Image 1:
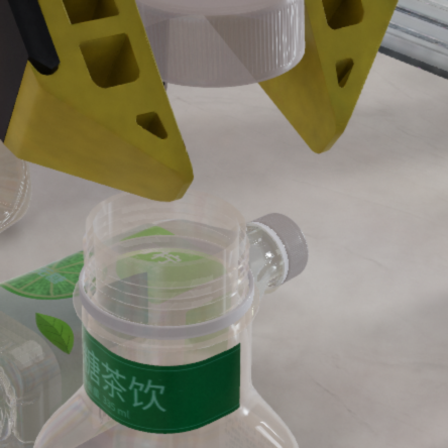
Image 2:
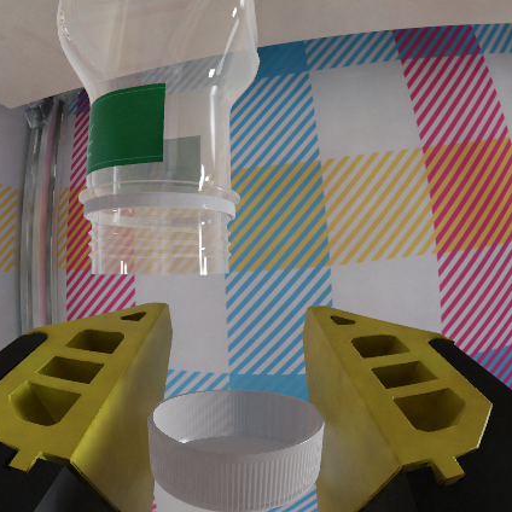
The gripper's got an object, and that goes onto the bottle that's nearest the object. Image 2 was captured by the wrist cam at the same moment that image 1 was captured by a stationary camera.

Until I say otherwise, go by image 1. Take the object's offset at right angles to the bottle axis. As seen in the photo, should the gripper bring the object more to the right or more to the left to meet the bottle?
It should bring it more to the left.
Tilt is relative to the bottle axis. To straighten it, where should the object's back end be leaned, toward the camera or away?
It should be leaned away from the camera.
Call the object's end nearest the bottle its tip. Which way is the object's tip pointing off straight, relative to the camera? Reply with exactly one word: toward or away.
away
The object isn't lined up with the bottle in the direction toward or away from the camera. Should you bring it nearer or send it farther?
Nearer
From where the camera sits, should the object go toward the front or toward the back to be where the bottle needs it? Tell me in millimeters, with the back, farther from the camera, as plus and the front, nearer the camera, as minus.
-18 mm
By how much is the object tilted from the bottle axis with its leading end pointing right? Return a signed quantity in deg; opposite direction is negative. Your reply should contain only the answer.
+4
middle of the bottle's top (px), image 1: [166, 224]
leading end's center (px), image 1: [213, 47]
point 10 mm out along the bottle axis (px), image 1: [166, 184]
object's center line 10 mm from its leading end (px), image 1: [211, 3]
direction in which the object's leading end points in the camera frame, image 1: [-0.05, 0.77, 0.63]
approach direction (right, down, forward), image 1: [-0.10, 0.79, 0.60]
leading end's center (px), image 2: [235, 415]
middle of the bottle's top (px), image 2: [160, 274]
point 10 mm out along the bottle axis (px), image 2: [161, 312]
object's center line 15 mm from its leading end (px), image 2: [235, 467]
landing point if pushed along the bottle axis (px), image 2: [228, 273]
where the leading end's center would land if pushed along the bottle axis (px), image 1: [211, 187]
